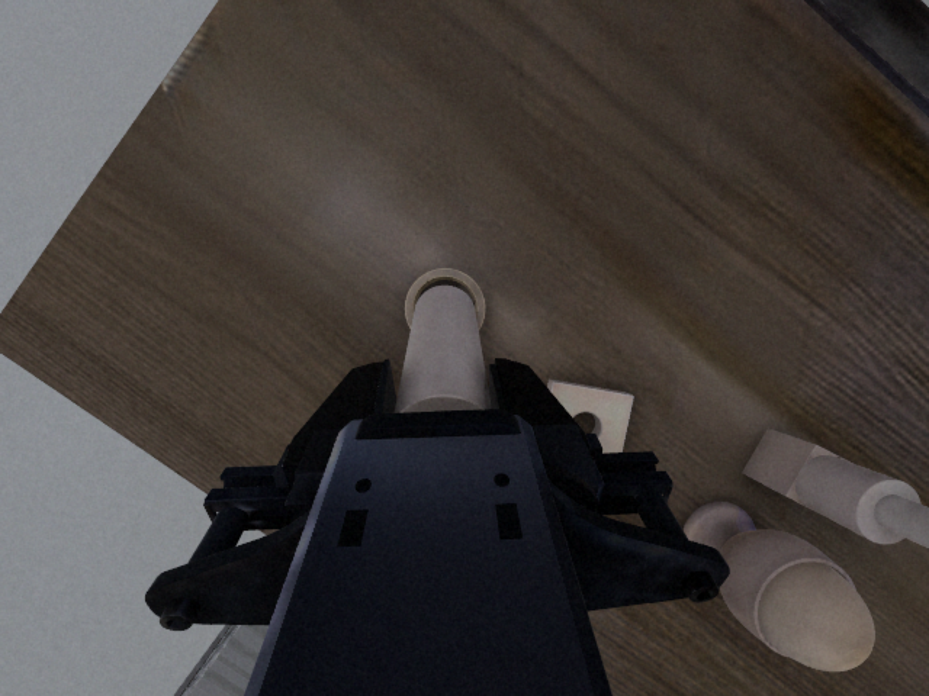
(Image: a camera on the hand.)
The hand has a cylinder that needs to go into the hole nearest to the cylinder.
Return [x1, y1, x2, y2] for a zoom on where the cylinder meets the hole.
[300, 180, 560, 440]
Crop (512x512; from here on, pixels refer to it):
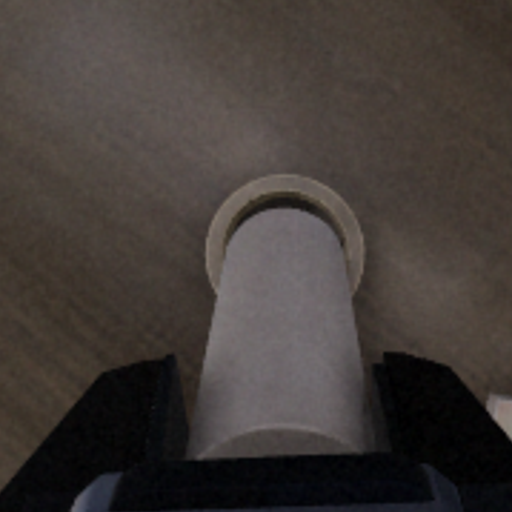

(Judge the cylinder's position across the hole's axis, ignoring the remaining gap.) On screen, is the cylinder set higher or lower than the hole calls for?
lower

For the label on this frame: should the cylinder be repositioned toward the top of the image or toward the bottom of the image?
Top

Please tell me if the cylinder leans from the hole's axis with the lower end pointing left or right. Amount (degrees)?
left, 0.8°

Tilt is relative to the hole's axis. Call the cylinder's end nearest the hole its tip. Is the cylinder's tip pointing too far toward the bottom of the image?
No

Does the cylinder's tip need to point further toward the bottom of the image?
Yes

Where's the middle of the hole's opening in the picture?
(285, 254)

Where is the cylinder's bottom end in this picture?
(284, 264)

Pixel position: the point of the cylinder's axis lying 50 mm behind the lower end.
(284, 367)

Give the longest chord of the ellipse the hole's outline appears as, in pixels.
129 px

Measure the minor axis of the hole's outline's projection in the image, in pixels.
127 px

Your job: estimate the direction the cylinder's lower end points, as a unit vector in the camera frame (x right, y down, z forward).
[-0.04, -0.46, 0.89]

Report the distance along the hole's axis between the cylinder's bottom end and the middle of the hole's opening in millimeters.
Hard to tell when looking along the axis: roughly 7 to 27 mm. A look from the side would settle it.

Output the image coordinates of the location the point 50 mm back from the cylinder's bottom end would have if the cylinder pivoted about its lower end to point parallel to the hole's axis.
(279, 262)

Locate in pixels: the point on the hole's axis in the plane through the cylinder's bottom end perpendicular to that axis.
(284, 253)

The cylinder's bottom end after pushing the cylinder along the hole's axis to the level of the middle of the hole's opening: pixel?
(285, 265)
